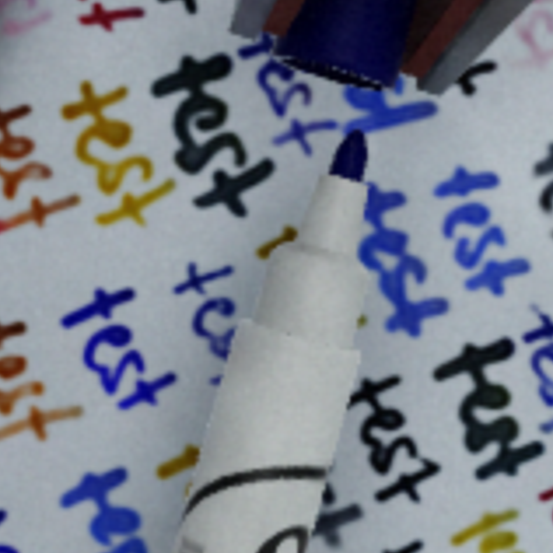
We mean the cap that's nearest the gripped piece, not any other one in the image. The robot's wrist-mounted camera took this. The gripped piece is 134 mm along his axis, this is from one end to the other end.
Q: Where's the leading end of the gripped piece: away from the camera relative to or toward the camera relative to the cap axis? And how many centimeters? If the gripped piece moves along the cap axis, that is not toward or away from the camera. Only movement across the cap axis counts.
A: Hard to tell from this view: probably between 0.5 cm toward and 1.2 cm away. A closer look or another angle would help.
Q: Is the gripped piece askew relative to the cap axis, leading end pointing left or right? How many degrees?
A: Right, 0.7°
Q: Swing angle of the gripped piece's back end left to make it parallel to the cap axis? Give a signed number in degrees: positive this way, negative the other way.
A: -0.7
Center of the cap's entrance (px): (332, 74)
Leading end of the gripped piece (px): (359, 128)
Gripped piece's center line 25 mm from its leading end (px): (304, 320)
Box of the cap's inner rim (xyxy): [280, 58, 383, 89]
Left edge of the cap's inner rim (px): (279, 60)
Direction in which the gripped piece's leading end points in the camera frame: [0.27, -0.96, 0.05]
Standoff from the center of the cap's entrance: 0.6 cm
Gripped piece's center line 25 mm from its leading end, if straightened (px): (306, 321)
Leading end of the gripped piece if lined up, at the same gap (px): (320, 118)
